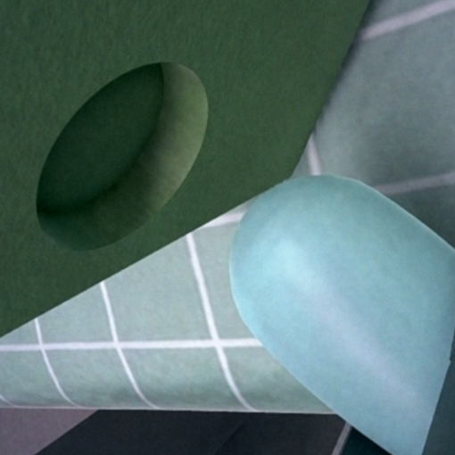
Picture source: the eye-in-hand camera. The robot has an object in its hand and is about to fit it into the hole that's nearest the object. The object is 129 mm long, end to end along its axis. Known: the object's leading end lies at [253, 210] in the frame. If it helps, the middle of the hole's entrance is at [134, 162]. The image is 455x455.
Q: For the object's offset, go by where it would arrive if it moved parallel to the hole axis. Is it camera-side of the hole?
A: No.
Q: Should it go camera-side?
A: Yes.
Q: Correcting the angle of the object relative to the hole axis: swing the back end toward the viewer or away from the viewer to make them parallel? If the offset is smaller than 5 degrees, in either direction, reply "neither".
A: neither
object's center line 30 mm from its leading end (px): [387, 324]
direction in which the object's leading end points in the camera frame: [-0.73, -0.59, 0.33]
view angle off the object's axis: 69 degrees
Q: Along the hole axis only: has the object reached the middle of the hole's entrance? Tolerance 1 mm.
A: no
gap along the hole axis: 13.0 mm
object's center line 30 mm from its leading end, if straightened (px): [394, 315]
